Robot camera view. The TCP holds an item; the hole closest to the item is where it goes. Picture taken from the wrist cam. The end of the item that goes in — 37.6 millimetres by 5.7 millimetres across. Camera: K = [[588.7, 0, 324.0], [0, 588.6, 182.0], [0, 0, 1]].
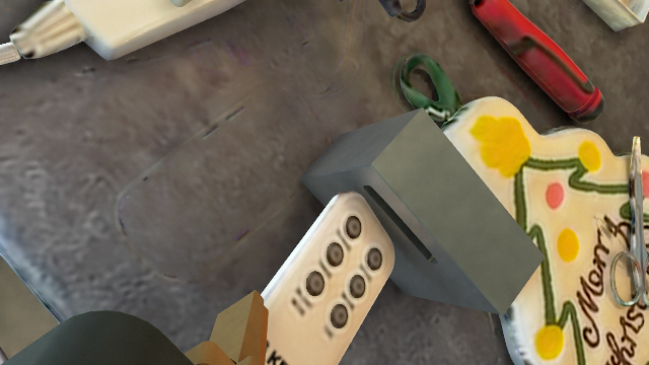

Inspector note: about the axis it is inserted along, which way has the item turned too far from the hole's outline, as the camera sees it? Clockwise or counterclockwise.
clockwise

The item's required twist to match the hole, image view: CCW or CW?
CCW

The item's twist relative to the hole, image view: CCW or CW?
CW

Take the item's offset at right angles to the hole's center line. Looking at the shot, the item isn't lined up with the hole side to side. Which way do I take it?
Right

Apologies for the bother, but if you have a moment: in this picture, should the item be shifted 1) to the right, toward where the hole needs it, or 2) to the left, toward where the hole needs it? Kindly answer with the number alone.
1

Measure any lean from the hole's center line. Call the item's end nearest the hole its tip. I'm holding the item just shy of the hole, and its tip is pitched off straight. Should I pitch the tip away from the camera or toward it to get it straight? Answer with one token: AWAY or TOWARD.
TOWARD

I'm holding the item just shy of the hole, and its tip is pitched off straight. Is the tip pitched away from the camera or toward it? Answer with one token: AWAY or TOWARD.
AWAY

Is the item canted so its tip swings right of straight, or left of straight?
Left

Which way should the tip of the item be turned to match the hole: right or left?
Right

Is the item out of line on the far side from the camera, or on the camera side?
On the far side from the camera, 8.9 mm.

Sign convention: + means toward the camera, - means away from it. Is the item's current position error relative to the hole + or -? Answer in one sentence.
The error is -.
